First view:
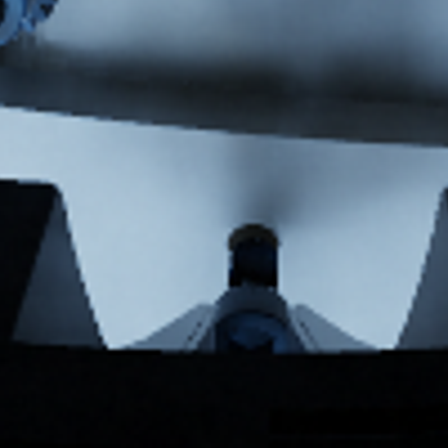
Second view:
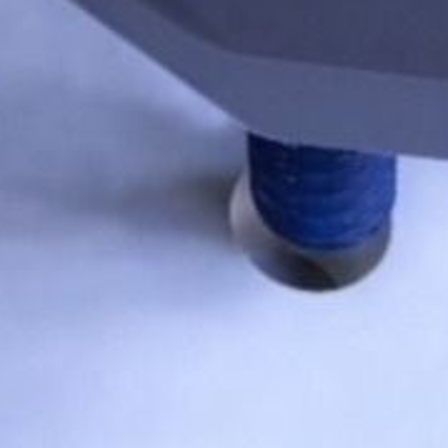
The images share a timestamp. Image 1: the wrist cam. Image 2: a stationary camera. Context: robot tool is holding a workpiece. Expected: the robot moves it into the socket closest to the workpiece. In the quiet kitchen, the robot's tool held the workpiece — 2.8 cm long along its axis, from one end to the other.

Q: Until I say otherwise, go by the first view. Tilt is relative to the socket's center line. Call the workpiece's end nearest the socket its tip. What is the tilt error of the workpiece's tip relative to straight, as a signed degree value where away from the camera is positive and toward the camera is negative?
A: +10°
